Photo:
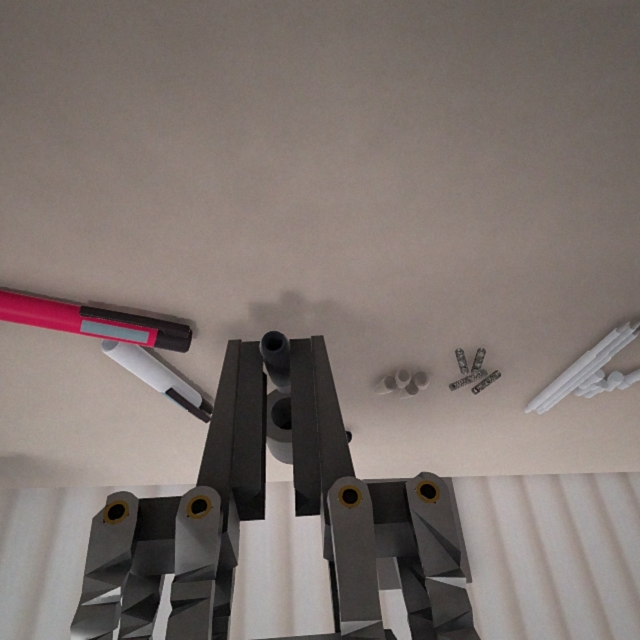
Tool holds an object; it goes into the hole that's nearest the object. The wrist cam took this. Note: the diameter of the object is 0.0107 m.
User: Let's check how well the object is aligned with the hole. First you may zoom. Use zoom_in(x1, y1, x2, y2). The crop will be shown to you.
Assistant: zoom_in(220, 320, 360, 460)
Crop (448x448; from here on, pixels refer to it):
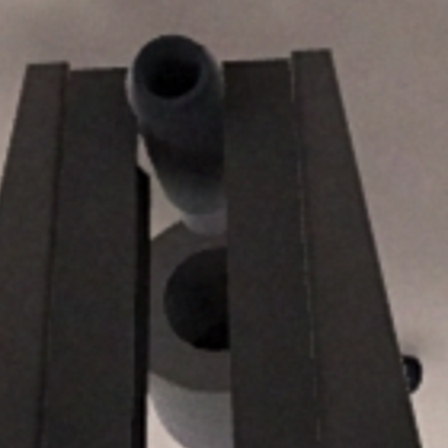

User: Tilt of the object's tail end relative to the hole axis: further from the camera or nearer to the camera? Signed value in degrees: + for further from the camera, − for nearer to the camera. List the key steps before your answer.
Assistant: If it were straight, the object would be seen about 26° from end-on
It's seen about 17° from end-on
Its tail end leans 26 - 17 = 9° nearer to the camera, so its leading end points further from the camera
Final answer: -9

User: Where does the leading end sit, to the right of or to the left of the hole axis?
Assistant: right

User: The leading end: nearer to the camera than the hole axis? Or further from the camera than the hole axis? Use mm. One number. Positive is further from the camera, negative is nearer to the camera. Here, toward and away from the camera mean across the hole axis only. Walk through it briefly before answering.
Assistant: Leading end at [209, 206], hole at [217, 298]
Gap along the axis ≈ 22.2 mm
Pushed straight in, it lands at [223, 271]
Its miss has a component of 24.4 px further from the camera
Scale that way ≈ 6.39 px/mm
Offset = 24.4 / 6.39 = 3.8 mm
Final answer: 3.8
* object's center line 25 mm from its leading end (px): [193, 148]
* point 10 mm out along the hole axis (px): [211, 271]
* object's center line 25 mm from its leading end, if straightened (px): [190, 116]
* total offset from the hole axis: 4.2 mm
